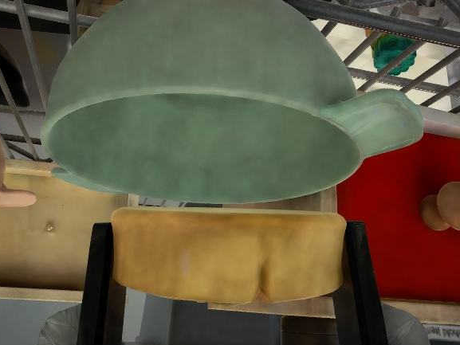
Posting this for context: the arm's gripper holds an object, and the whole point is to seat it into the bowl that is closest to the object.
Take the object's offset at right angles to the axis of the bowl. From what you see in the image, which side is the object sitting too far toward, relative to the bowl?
The right
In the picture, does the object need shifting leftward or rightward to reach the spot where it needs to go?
It needs shifting leftward.
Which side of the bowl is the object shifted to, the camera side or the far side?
The camera side, 21.8 mm.
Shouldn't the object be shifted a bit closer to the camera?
No
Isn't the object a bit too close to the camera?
Yes
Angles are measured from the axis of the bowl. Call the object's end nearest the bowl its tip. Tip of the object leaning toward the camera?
Yes
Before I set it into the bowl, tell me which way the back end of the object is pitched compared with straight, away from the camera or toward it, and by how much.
Away from the camera by 14°
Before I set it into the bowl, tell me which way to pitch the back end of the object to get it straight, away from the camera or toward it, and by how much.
Toward the camera by 14°
